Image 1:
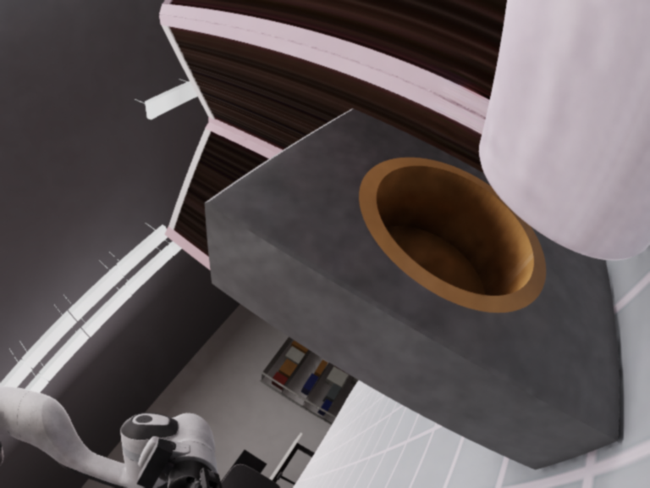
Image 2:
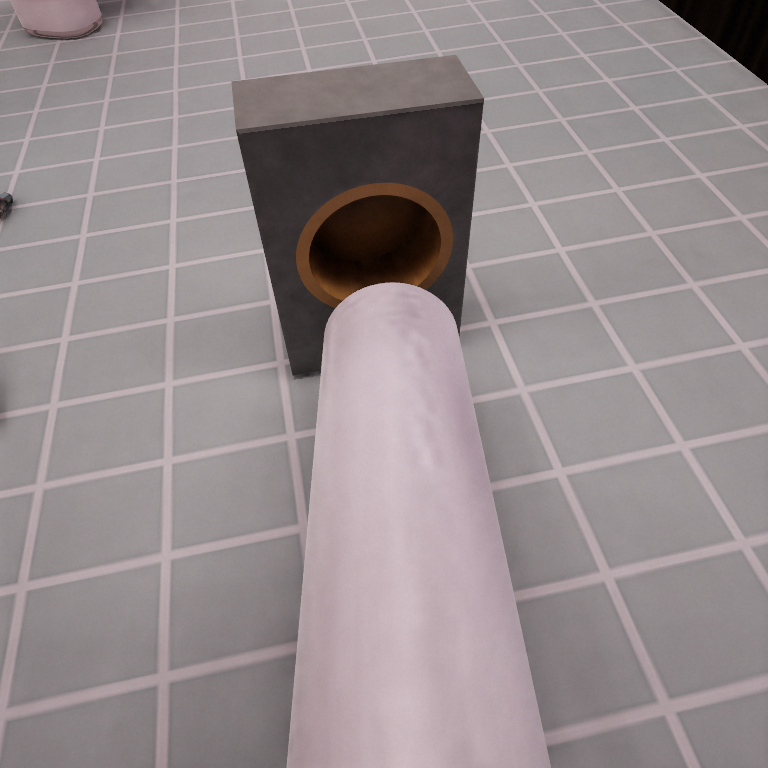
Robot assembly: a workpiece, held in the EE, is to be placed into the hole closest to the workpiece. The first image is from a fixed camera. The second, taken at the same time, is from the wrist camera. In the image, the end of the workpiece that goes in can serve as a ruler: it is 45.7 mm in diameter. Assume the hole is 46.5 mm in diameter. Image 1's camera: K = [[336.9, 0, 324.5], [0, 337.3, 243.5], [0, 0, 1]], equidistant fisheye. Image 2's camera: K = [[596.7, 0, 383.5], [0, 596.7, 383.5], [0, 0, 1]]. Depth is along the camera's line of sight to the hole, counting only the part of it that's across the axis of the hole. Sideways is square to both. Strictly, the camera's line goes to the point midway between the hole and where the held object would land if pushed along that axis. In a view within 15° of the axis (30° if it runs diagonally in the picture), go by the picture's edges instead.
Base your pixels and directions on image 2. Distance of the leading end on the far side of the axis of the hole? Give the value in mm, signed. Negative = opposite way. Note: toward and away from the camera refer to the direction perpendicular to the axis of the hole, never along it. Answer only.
17.1
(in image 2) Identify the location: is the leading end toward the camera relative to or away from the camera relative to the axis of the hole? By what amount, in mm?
Away, 17.1 mm
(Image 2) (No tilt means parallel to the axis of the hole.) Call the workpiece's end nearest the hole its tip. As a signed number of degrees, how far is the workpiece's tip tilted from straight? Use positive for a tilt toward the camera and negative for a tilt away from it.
-13.1°
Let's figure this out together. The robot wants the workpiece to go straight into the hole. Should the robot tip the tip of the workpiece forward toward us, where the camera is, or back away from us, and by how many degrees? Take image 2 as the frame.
Forward toward us, 13.1 degrees.
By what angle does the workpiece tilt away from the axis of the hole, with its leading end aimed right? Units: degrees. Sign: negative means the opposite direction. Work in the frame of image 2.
7.1
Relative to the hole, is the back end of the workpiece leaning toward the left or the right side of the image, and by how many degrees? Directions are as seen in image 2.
Toward the left side, 7.1 degrees
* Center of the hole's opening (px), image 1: [461, 220]
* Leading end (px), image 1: [569, 183]
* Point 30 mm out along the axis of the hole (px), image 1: [517, 121]
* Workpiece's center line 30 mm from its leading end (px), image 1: [617, 60]
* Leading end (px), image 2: [390, 338]
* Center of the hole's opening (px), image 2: [375, 254]
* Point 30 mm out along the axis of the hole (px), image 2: [394, 313]
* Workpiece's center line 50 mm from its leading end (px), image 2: [397, 441]
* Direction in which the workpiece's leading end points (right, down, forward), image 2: [-0.03, -0.64, 0.77]
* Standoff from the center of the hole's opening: 24.1 mm
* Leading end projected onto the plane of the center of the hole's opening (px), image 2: [377, 291]
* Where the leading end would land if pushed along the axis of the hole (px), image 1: [516, 253]
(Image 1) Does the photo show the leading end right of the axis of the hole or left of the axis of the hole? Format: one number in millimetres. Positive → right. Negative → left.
17.0
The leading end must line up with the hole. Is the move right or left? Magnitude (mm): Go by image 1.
Left, 17.0 mm
